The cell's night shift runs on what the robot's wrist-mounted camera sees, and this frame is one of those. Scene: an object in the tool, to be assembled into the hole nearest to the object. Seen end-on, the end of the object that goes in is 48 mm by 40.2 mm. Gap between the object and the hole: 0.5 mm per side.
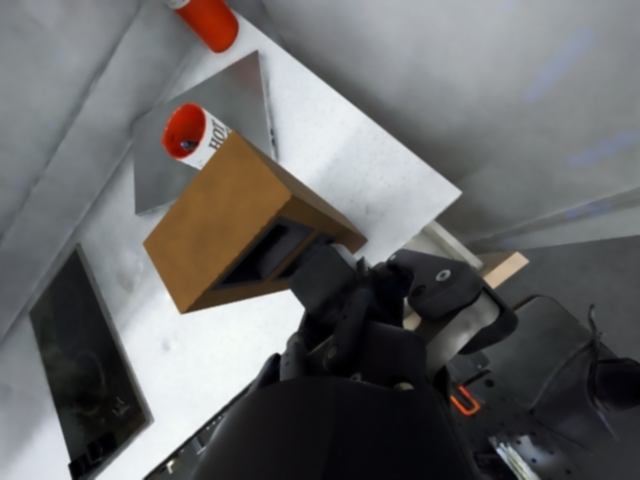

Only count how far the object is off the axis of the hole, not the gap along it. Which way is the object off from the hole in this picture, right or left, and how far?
Right, 3.5 mm
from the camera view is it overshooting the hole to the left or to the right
to the right
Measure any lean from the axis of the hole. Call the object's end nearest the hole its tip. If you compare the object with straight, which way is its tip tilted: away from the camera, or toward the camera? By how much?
Toward the camera, 4 degrees
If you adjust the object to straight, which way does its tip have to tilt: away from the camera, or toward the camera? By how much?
Away from the camera, 4 degrees
